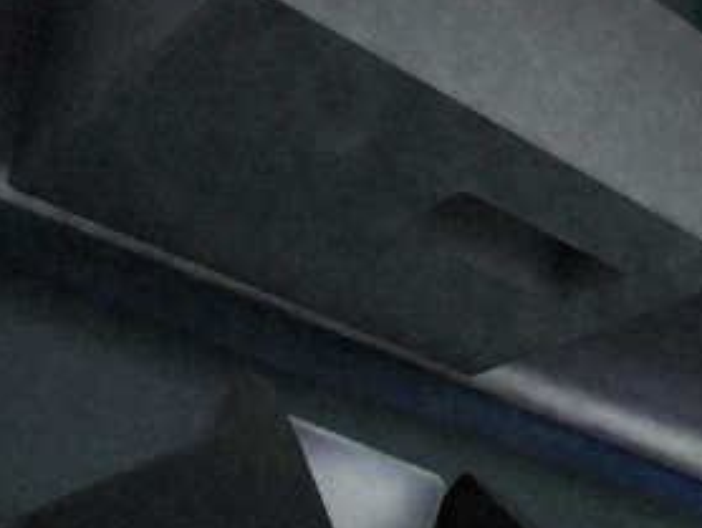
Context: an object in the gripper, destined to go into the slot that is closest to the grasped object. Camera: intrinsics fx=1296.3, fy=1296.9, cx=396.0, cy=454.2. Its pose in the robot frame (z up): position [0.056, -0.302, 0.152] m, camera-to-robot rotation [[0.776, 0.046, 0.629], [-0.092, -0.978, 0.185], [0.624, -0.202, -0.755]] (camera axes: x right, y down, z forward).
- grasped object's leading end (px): (339, 447)
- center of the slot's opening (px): (513, 251)
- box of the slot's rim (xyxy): [393, 189, 629, 304]
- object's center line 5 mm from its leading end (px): (325, 488)
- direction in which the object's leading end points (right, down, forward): [0.29, -0.89, 0.35]
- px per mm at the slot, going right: 8.0
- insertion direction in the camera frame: [0.09, -0.94, 0.33]
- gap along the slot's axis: 31.5 mm
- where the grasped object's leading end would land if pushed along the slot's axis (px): (367, 197)
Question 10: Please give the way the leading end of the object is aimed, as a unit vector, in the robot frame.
[0.40, 0.91, 0.10]
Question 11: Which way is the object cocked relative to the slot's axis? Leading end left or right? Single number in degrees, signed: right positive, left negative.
12
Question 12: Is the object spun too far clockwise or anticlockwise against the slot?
anticlockwise
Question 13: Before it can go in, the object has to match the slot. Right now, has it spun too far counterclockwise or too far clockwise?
counterclockwise
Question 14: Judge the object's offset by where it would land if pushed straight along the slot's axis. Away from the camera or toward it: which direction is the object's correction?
Away from the camera.
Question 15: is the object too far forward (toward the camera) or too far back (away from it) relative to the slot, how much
too far forward, 10.2 mm
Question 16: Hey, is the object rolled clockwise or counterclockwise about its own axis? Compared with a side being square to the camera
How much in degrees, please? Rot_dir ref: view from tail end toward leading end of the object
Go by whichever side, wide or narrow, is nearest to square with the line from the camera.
clockwise, 9 deg
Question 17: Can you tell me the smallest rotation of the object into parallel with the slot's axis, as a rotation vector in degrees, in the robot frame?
[-5, 1, 10]
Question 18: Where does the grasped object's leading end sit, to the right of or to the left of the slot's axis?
left
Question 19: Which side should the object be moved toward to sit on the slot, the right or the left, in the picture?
right
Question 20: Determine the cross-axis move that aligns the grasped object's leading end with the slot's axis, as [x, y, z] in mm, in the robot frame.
[20.2, -4.8, 3.3]
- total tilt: 12 deg
